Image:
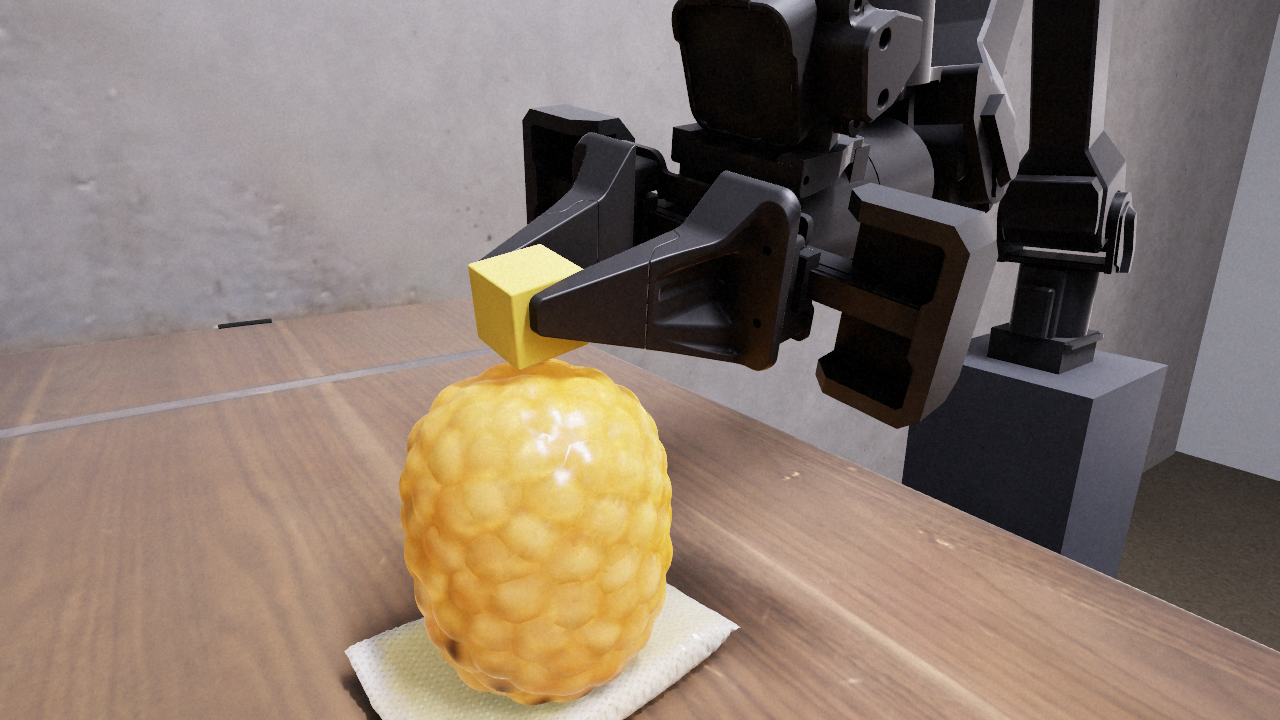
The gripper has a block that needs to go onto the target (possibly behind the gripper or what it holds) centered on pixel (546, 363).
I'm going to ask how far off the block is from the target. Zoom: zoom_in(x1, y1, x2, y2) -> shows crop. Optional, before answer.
zoom_in(450, 260, 600, 410)
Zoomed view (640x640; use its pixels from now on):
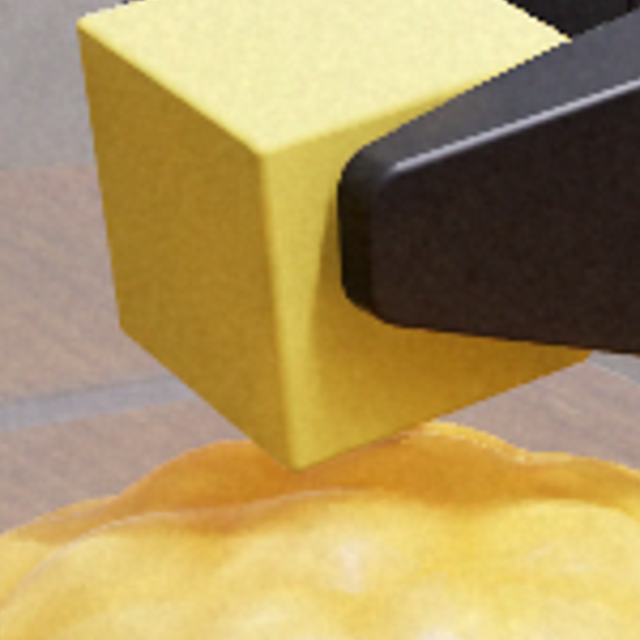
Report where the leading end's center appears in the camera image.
(354, 346)
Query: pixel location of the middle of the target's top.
(411, 442)
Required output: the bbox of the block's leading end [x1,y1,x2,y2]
[117, 229, 596, 480]
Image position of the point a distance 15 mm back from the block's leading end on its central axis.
(337, 157)
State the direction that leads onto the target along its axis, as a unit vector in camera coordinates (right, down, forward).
[0.00, 0.96, 0.30]
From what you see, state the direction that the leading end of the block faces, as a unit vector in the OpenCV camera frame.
[0.00, 0.84, 0.54]
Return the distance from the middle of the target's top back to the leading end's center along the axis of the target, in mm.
6.9
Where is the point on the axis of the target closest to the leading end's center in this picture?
(407, 349)
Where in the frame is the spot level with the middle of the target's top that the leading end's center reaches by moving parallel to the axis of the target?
(359, 439)
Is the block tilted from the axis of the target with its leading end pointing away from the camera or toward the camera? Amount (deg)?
15 degrees away
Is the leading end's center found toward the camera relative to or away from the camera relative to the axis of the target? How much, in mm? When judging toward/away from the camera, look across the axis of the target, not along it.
1.3 mm away
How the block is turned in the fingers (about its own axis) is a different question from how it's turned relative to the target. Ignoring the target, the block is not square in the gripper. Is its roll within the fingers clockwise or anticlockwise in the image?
Clockwise
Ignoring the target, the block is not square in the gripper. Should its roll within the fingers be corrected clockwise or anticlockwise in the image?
Anticlockwise
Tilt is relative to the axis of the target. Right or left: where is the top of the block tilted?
left
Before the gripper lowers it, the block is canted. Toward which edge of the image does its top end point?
Left
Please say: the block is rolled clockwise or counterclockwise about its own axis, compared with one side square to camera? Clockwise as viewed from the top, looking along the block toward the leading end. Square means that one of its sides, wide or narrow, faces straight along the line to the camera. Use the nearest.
counterclockwise
